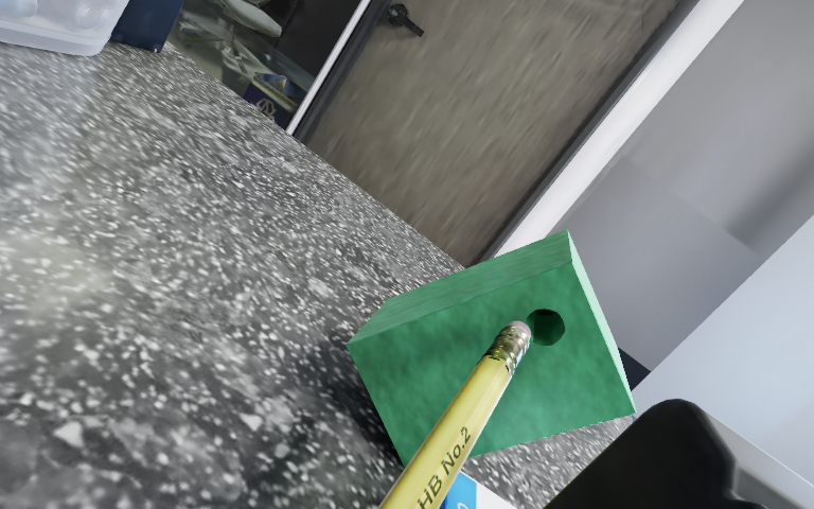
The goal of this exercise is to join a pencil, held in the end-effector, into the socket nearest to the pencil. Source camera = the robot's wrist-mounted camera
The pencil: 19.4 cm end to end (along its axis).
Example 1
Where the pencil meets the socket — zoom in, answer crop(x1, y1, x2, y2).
crop(430, 270, 600, 440)
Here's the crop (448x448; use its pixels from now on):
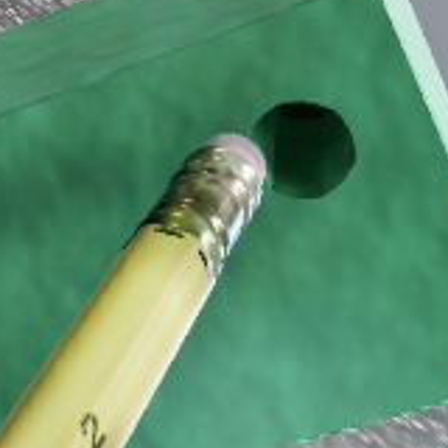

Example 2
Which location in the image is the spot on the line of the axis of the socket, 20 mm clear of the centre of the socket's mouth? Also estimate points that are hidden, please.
[297, 238]

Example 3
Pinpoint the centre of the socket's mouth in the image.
[300, 150]

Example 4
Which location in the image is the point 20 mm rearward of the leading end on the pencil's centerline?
[167, 267]

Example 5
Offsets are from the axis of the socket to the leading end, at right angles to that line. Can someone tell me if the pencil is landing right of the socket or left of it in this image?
It's landing left of it.

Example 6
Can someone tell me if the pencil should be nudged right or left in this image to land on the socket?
It should be nudged right.

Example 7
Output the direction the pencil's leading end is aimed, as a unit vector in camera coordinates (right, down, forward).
[0.44, -0.30, 0.85]

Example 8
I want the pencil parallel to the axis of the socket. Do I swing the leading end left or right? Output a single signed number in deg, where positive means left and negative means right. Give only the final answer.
11.4

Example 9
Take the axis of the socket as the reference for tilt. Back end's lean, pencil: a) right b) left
b

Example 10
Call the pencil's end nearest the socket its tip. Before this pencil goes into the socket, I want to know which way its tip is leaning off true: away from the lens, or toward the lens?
Toward the lens

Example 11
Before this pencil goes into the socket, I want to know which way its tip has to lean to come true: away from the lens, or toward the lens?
Away from the lens

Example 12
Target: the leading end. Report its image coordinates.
[233, 161]

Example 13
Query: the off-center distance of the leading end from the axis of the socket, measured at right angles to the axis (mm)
5.9
